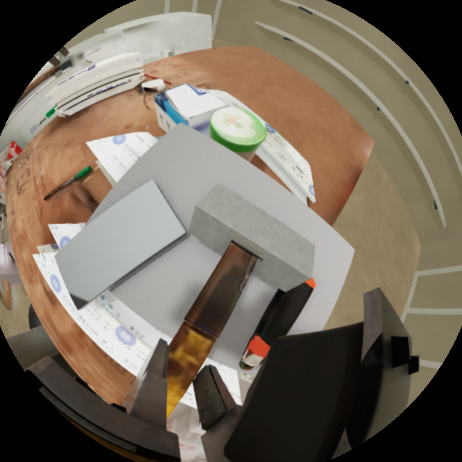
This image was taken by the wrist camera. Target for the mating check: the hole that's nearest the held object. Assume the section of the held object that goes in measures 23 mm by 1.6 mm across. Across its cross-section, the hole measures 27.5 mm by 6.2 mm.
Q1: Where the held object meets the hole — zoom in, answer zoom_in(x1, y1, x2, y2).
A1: zoom_in(150, 190, 310, 350)
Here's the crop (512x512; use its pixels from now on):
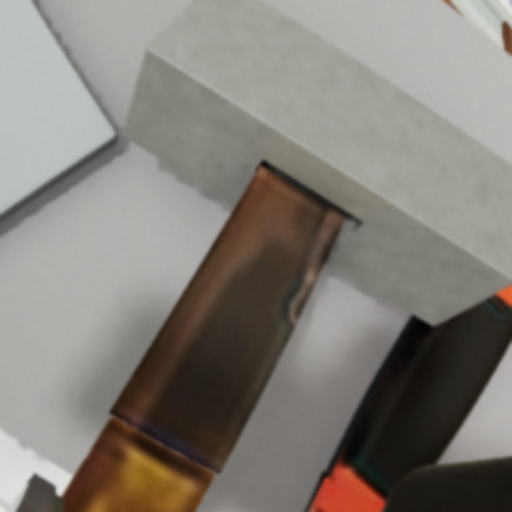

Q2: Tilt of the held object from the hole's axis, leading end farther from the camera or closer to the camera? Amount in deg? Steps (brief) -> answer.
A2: If it were straight, the held object would be seen about 52° from end-on
It's seen about 56° from end-on
Its back end leans 56 - 52 = 4° farther from the camera, so its leading end points closer to the camera
Answer: Closer, 4°

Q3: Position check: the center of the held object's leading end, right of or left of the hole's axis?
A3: Left

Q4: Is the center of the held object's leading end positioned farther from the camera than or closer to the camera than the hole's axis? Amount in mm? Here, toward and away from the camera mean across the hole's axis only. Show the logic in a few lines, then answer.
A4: Leading end at (302, 193), hole at (308, 197)
Gap along the axis ≈ 0.8 mm
Pushed straight in, it lands at (304, 190)
Its miss has a component of 4.4 px closer to the camera
Scale that way ≈ 2.71 px/mm
Offset = 4.4 / 2.71 = 1.6 mm
Answer: Closer, 1.6 mm
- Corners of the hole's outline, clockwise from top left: (262, 158), (364, 222), (351, 234), (253, 172)
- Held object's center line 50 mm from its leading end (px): (196, 388)
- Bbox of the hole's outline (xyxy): [253, 158, 364, 234]
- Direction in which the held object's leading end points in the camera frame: [0.43, -0.67, 0.60]
